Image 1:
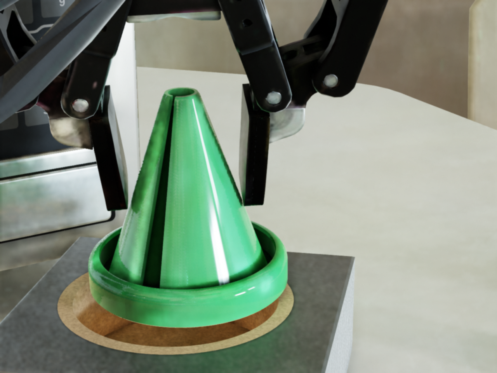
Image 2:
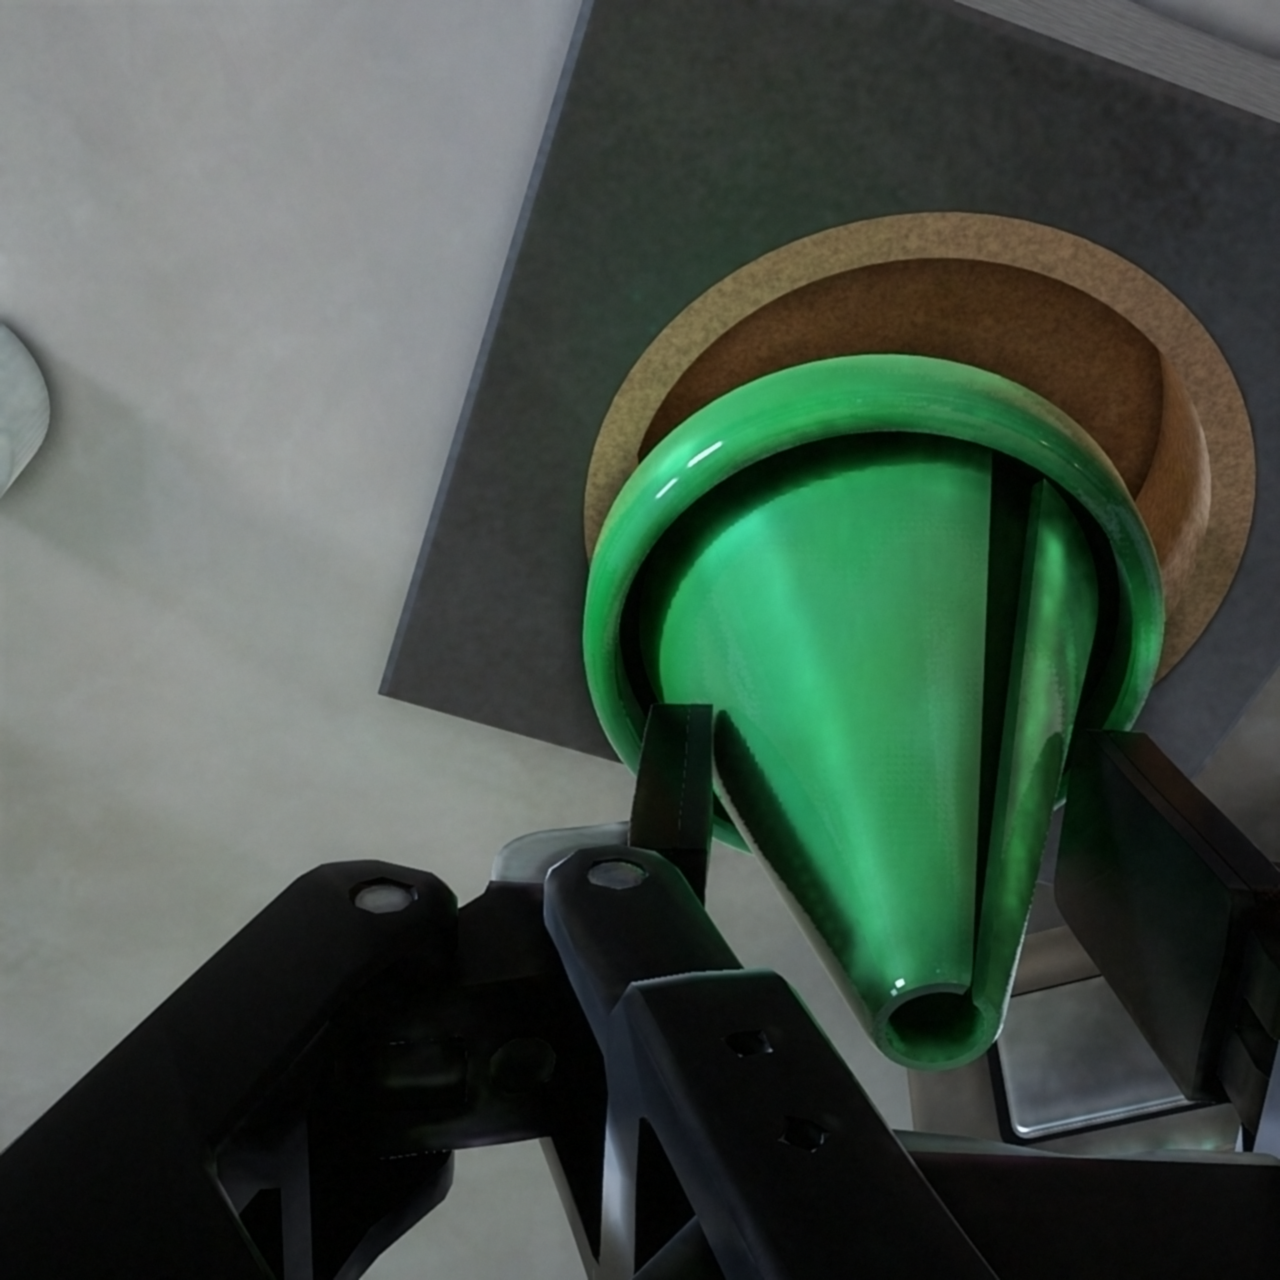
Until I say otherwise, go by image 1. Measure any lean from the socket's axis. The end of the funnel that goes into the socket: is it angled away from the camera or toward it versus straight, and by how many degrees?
Away from the camera, 3°

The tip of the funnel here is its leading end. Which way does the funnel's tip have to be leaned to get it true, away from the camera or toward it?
Toward

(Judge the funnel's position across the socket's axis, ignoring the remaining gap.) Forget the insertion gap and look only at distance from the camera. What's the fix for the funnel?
Move it toward the camera.

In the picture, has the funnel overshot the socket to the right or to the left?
It has overshot to the right.
